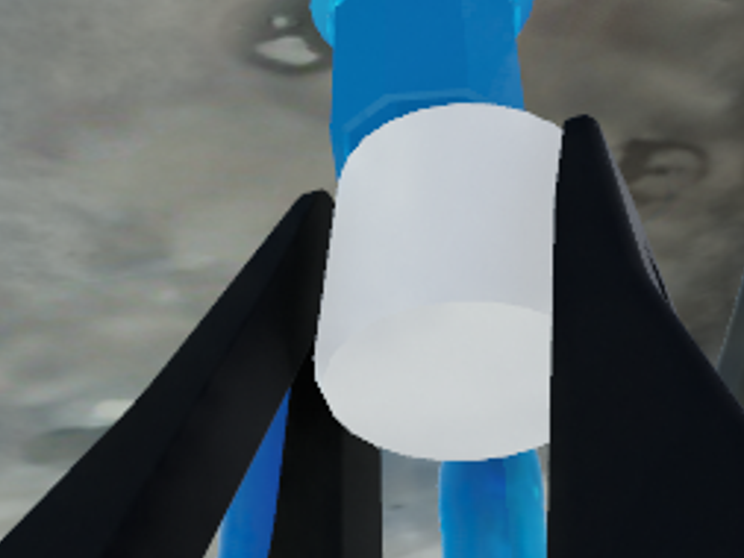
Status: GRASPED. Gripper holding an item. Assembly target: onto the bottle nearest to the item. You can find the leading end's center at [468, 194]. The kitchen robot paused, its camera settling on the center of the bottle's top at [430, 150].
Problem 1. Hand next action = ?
Tilt the item's back end 4° right and 7° farther from the camera, pivoting on its leading end. Move the item 4.3 mm left. Then slide it straight on.
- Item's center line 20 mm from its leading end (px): [465, 349]
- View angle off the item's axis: 51°

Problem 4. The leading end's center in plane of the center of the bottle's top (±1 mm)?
No
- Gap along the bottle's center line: 6.9 mm
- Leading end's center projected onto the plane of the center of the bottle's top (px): [464, 146]
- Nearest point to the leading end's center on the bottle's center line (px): [432, 199]
